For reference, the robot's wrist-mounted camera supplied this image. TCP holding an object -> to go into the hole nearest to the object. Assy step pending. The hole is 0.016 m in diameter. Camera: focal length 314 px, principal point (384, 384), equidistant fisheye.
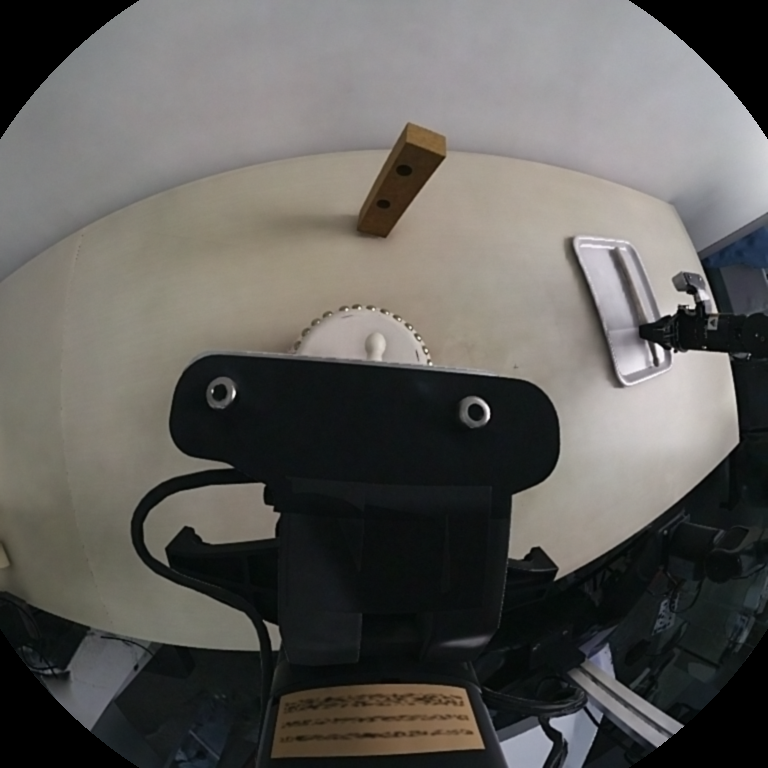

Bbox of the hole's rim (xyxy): [396, 164, 412, 175]
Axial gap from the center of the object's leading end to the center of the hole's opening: 178.5 mm

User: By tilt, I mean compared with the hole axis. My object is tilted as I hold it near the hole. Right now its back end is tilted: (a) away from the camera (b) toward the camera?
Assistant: b

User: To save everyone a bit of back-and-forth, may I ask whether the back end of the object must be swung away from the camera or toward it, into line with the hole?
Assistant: Away
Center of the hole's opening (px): (404, 170)

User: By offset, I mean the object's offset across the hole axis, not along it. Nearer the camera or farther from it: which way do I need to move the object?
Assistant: Farther from it.
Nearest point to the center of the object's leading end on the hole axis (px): (389, 337)
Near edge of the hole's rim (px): (404, 164)
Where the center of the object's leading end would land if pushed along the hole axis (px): (394, 165)
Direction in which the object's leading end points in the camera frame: [0.06, -0.93, 0.35]
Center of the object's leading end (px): (375, 333)
